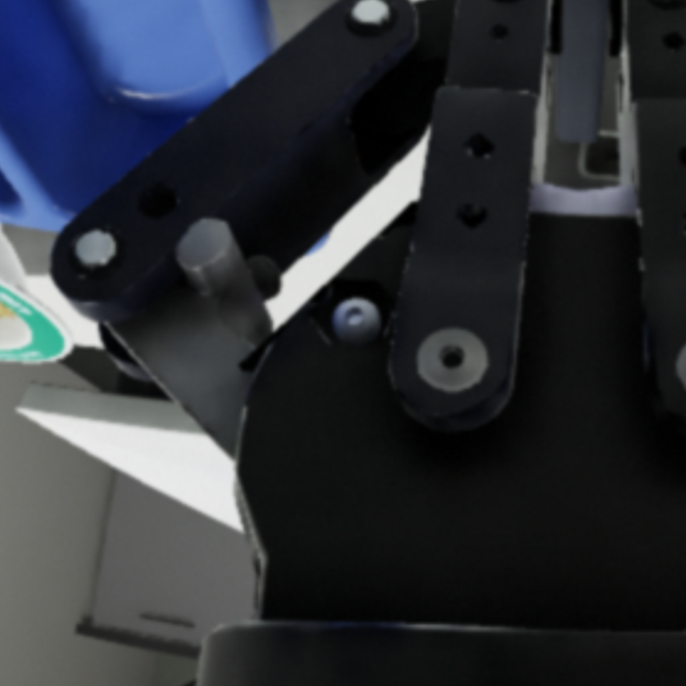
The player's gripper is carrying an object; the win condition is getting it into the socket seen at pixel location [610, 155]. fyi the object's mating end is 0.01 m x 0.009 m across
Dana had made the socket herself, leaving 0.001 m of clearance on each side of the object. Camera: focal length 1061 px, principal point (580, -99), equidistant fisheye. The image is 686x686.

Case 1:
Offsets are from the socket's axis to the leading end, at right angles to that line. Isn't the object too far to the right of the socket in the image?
No
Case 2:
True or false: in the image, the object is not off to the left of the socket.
False
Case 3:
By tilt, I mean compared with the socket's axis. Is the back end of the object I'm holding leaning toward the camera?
No.
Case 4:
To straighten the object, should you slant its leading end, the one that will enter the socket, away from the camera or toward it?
away
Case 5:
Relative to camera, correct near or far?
Near
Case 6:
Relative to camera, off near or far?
Far
